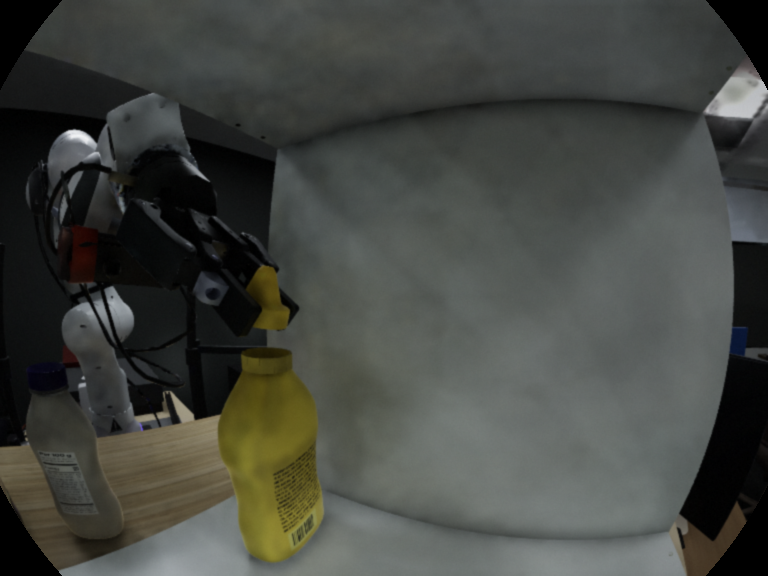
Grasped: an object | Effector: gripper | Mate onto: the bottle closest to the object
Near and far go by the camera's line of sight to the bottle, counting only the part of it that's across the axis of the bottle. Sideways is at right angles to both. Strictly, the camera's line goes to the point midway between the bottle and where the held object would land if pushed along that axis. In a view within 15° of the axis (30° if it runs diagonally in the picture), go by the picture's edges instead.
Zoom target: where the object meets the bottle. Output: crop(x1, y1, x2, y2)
crop(190, 240, 340, 390)
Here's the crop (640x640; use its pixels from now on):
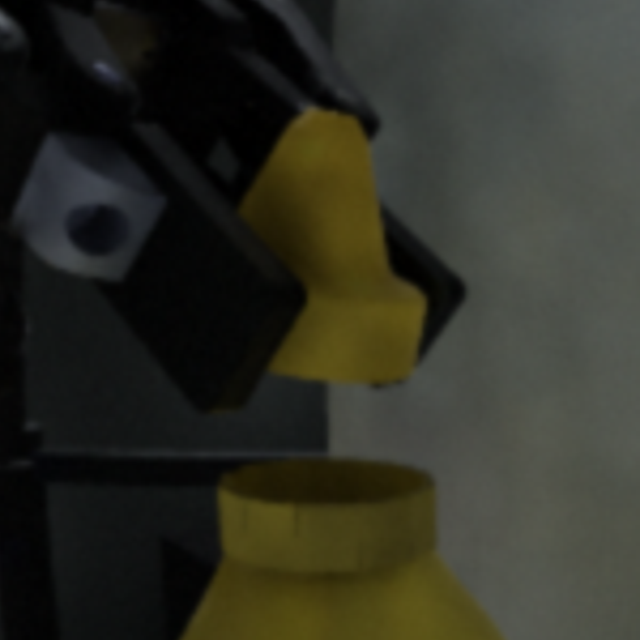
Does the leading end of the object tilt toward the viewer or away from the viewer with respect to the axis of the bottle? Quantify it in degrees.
5° away
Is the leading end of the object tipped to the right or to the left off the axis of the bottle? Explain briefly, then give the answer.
Leading end at (289, 347)
30 mm back along its center line: (325, 147)
If it were straight, that would be at (292, 143)
The difference has a component of 33.7 px to the right
At about 6.66 px/mm, that's 33.7 / 6.66 = 5.1 mm
Its upper end leans asin(5.1 / 30) = 10° that way, so its leading end points to the left
So: left
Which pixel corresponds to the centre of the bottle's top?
(326, 479)
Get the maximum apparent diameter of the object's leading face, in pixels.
252
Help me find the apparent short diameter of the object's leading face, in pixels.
52
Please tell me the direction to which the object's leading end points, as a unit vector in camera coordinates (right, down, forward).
[-0.21, 0.98, 0.01]
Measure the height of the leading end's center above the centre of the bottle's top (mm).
18.6
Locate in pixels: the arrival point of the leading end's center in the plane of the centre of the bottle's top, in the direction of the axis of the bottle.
(292, 471)
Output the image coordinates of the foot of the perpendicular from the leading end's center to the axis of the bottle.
(324, 352)
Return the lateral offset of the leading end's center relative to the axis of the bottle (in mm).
8.1
